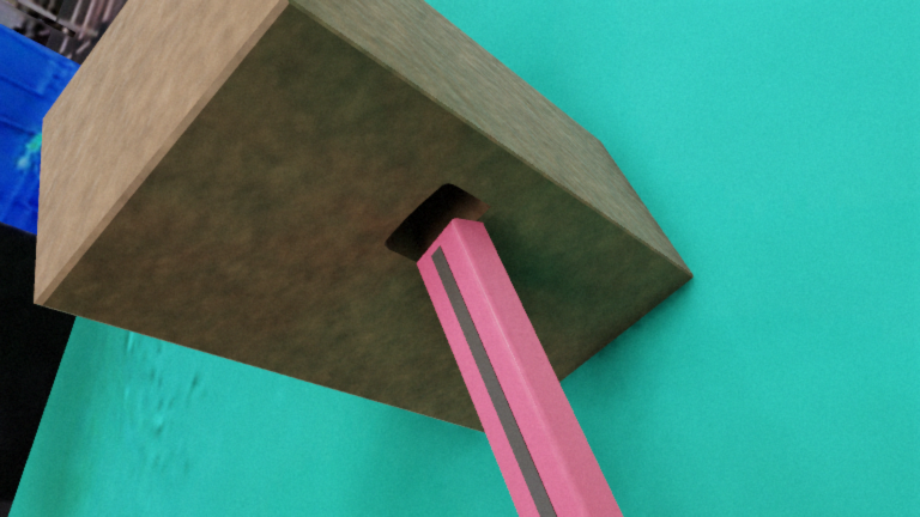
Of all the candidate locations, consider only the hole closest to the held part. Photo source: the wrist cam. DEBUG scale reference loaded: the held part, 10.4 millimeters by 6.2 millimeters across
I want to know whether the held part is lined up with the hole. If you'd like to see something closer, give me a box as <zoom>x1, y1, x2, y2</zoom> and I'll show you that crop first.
<zoom>270, 140, 590, 460</zoom>
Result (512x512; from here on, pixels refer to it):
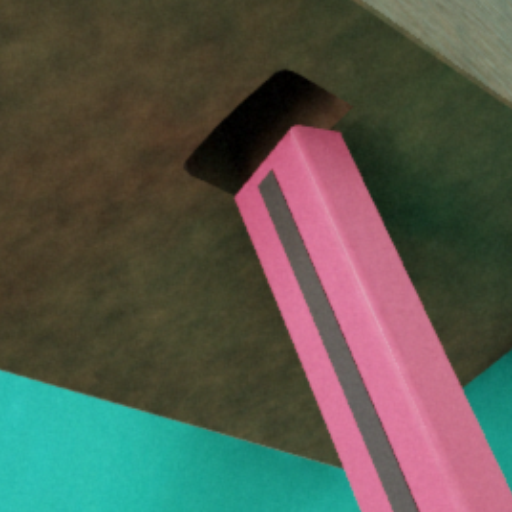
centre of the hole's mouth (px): [265, 136]
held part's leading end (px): [284, 164]
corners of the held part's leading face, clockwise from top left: [289, 123], [339, 132], [279, 202], [229, 196]
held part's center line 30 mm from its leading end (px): [409, 451]
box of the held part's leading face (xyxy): [229, 123, 339, 202]
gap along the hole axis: 0.0027 m
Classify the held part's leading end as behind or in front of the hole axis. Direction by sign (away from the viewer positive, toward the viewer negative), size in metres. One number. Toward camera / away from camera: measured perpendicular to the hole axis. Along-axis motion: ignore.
0.0016
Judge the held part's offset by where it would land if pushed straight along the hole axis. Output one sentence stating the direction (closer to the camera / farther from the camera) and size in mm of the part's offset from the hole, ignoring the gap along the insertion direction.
The part is 1.6 mm farther from the camera.
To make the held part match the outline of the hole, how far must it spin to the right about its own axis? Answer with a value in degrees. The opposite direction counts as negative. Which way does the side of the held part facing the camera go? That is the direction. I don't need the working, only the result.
14
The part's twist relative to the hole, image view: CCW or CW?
CCW
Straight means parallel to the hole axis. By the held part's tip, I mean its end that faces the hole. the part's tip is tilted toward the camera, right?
yes
